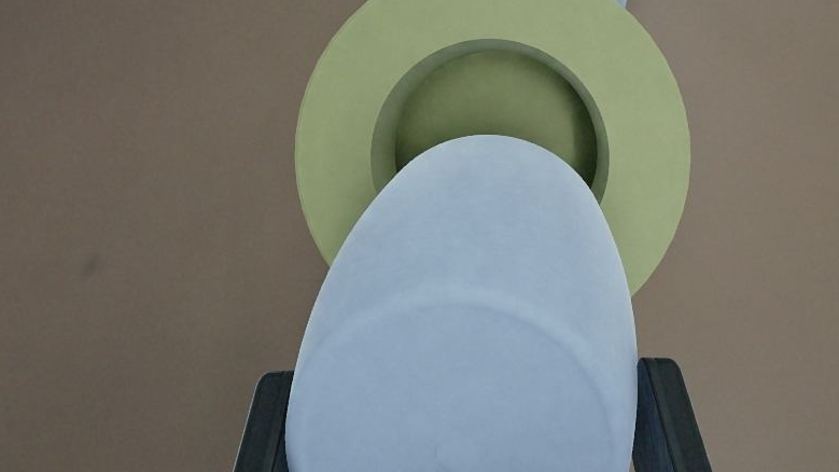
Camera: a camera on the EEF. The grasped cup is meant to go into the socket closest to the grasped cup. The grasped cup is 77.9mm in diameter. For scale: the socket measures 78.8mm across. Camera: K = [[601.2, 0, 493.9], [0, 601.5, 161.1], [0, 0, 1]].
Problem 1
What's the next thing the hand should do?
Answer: Tilt the grasped cup's rear end 4 degrees up in the image, pivoting on its leading end. Shift the grasped cup 30.4 mm up in the image. Then guide it straight in.
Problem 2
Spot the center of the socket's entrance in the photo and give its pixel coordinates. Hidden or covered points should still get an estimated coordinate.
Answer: [488, 159]
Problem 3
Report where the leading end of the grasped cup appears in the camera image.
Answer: [487, 254]
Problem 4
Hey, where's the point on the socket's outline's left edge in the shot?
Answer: [370, 159]
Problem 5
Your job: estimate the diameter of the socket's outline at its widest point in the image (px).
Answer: 240 px
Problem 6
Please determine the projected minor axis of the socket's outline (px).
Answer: 237 px
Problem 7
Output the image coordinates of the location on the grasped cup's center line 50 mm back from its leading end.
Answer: [478, 314]
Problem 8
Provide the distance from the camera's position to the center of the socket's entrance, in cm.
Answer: 19.8 cm
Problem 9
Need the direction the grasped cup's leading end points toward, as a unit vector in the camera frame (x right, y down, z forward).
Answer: [0.04, -0.14, 0.99]
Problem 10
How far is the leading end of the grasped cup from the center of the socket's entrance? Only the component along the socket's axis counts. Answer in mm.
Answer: Can't tell exactly from nearly end-on: about 0 to 14 mm. A look from the side would settle it.
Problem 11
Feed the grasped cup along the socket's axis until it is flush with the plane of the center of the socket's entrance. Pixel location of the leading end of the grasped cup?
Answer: [489, 250]
